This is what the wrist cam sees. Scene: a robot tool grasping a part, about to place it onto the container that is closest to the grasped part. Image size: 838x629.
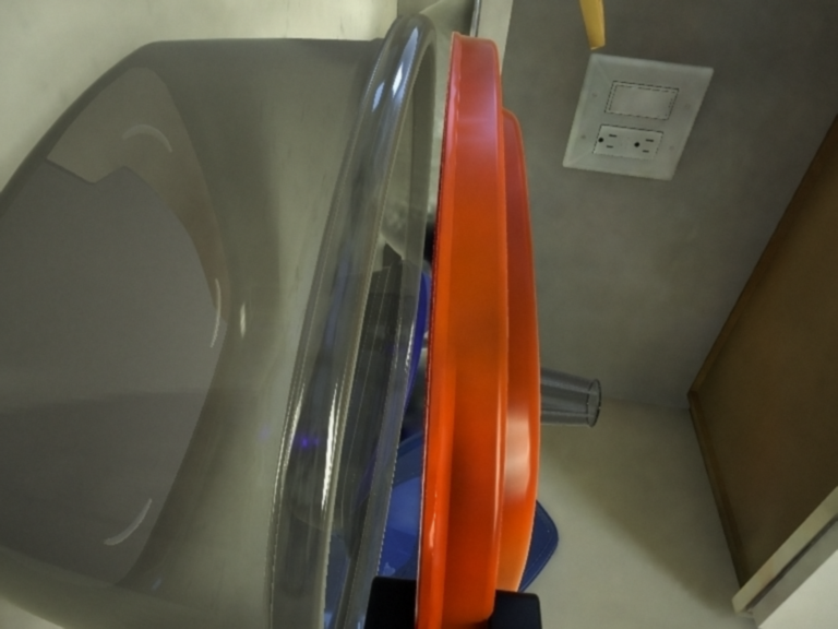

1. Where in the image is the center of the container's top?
(394, 383)
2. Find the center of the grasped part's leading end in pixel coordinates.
(425, 383)
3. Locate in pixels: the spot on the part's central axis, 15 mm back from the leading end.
(478, 386)
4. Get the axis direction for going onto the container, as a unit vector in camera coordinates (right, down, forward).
[-0.99, -0.14, 0.04]
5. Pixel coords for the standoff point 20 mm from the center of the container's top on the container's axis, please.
(464, 393)
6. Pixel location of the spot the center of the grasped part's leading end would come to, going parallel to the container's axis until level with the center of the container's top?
(394, 379)
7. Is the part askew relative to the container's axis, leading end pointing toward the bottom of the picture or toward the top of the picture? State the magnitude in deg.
5.0° down
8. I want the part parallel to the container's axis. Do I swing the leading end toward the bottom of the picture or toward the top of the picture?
up
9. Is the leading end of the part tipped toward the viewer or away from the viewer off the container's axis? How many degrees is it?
0.9° toward
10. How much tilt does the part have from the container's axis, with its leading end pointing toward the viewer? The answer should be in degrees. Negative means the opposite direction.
0.9
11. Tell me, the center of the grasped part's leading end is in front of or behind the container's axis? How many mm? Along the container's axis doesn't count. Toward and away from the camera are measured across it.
Can't tell exactly from this view: probably between 8.0 mm in front and 12.0 mm behind. I'd look again from closer, or from another side.
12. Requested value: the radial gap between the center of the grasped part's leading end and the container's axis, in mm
1.2
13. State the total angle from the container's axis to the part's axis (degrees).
5.1
